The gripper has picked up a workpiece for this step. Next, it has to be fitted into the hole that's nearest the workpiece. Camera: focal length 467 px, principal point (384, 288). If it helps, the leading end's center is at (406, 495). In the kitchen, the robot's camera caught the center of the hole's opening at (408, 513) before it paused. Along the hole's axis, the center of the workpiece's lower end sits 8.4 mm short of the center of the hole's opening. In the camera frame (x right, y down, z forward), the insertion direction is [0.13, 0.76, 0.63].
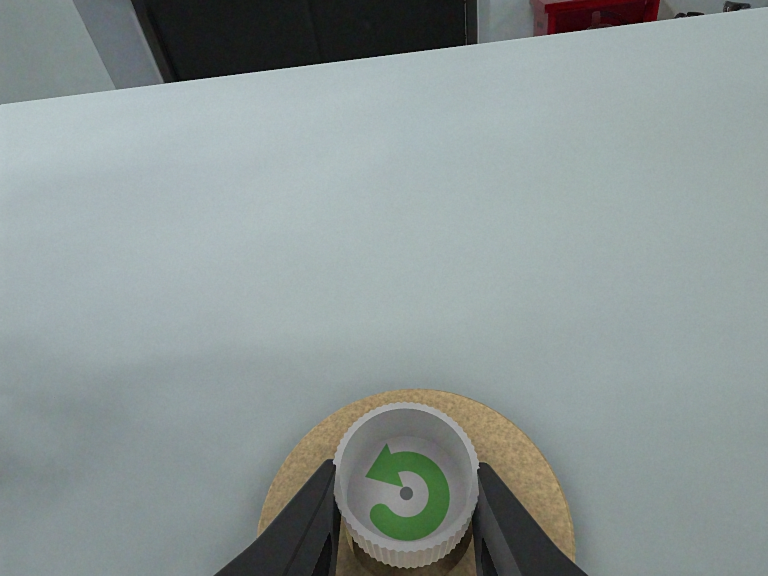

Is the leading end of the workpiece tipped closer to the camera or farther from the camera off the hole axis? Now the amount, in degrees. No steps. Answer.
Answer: Farther, 9°
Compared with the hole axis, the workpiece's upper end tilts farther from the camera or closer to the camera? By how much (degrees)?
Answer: Closer, 9°
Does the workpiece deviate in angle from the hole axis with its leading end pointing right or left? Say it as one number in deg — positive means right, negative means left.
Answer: -3
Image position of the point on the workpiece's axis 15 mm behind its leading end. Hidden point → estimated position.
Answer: (405, 472)
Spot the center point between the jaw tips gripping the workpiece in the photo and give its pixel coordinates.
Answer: (406, 481)
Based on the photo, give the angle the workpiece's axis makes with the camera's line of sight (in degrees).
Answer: 18°
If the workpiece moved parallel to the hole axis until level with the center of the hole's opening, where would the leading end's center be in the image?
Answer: (409, 512)
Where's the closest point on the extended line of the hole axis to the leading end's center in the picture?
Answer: (405, 497)
